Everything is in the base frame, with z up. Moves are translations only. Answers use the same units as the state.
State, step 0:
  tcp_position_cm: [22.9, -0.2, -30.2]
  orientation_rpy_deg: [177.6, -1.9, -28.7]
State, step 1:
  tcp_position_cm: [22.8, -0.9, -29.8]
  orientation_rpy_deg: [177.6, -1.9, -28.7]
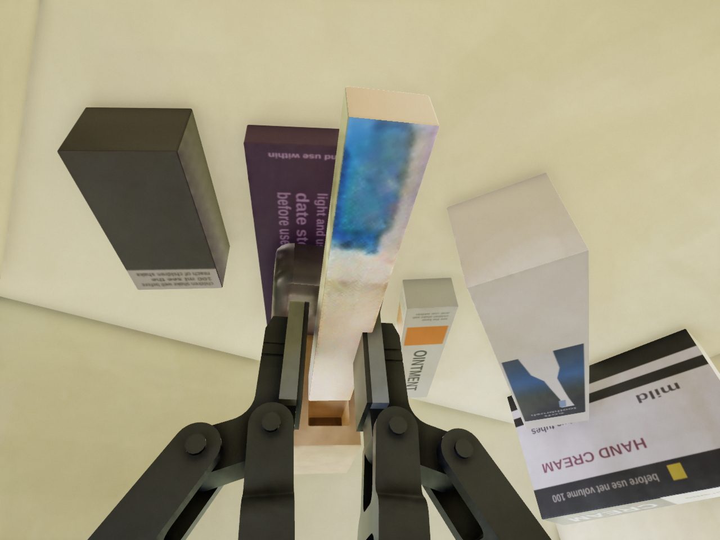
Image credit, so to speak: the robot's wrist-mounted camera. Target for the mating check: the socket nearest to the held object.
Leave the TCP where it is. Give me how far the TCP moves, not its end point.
[0.0, 0.0, 0.0]
